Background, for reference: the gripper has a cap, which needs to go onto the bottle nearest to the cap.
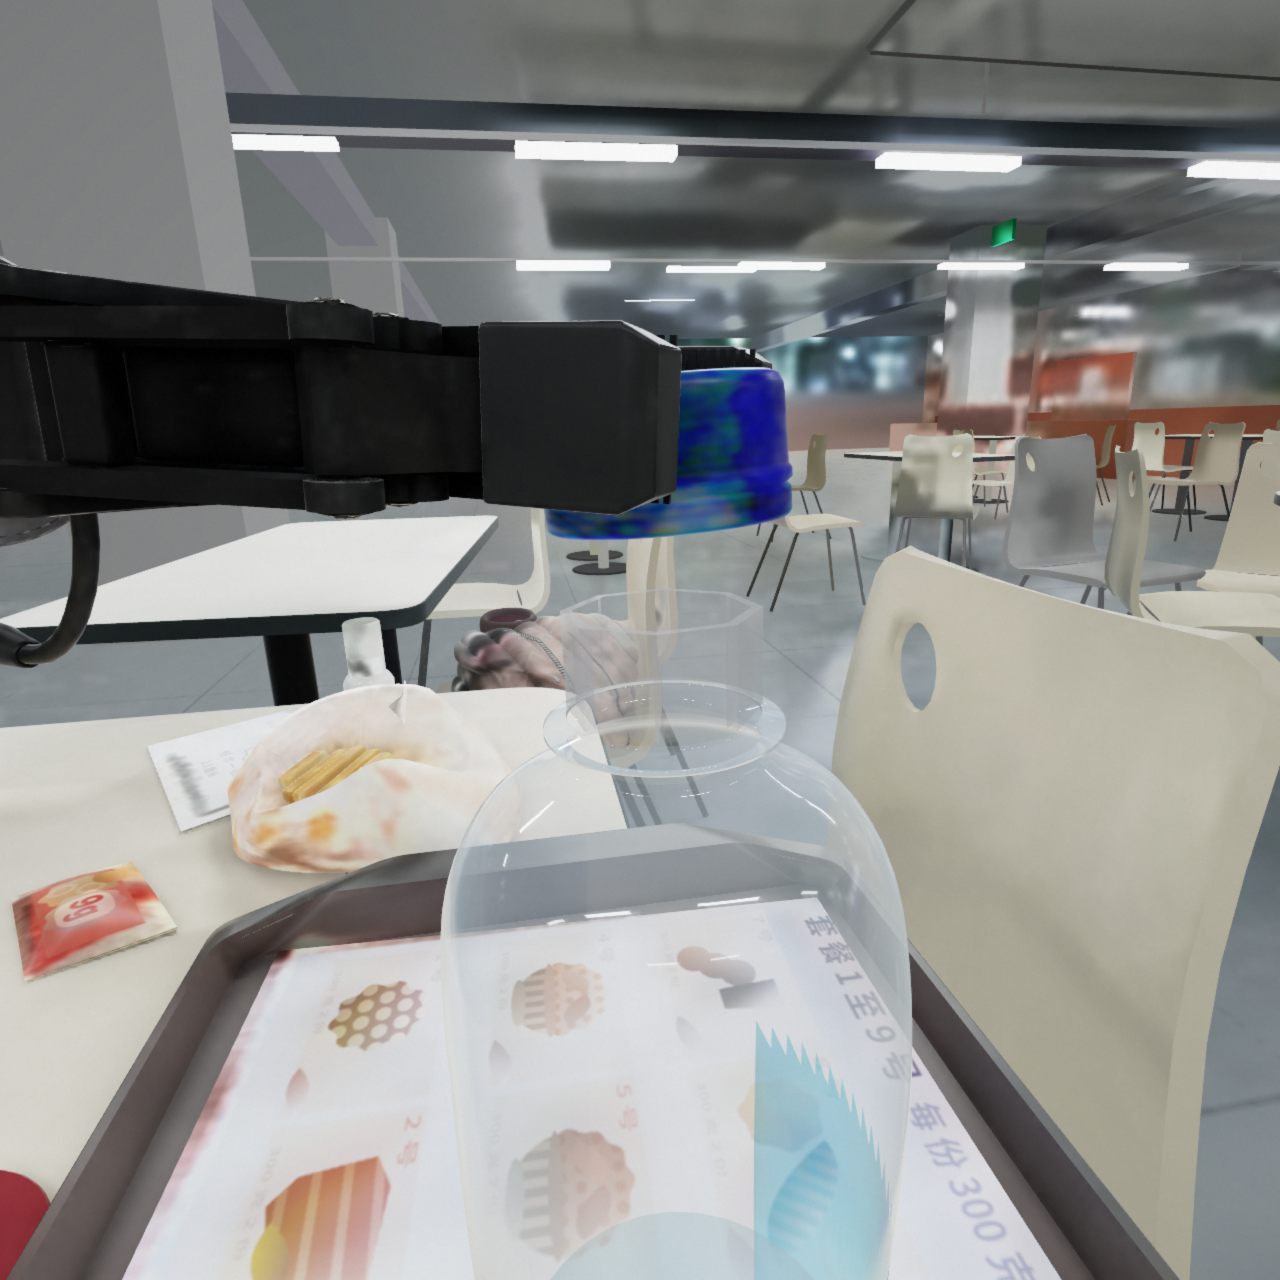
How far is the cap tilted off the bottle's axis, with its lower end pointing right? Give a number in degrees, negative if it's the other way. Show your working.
Lower end at (668,521)
10 mm back along its center line: (661,441)
If it were straight, that would be at (666,441)
The difference has a component of 4.6 px left
At about 7.98 px/mm, that's 4.6 / 7.98 = 0.6 mm
Its top leans asin(0.6 / 10) = 3° that way, so its lower end points right
=> 3
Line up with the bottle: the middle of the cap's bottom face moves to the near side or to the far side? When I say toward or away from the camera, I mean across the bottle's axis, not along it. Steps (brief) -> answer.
Lower end at (668,521), bottle at (661,608)
Gap along the axis ≈ 11.0 mm
Pushed straight on, it lands at (670,604)
Its miss has a component of 4.2 px to the far side
Scale that way ≈ 1.71 px/mm
Offset = 4.2 / 1.71 = 2.5 mm
=> near side
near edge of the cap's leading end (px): (669,536)
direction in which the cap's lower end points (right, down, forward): [0.09, 0.96, 0.26]
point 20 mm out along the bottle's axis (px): (656,449)
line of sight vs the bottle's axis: 77 degrees
